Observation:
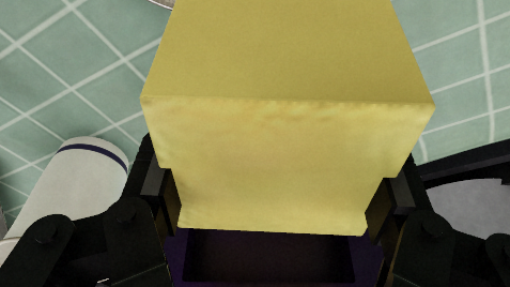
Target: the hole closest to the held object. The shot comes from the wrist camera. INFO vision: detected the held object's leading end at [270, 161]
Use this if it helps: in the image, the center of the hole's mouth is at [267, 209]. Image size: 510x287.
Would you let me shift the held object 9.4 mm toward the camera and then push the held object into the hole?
Yes. It's already straight, so go ahead.
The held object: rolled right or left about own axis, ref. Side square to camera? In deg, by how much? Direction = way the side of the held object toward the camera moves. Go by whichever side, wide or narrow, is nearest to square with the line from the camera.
right, 4°
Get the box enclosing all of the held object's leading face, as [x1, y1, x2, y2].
[176, 105, 363, 237]
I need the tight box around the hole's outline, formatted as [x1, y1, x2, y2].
[181, 152, 356, 283]
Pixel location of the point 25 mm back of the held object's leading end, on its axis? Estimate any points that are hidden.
[274, 124]
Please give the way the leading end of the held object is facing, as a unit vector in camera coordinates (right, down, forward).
[-0.03, 0.66, 0.75]
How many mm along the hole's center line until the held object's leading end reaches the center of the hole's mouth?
25.3 mm
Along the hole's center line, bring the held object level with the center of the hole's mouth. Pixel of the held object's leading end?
[268, 192]
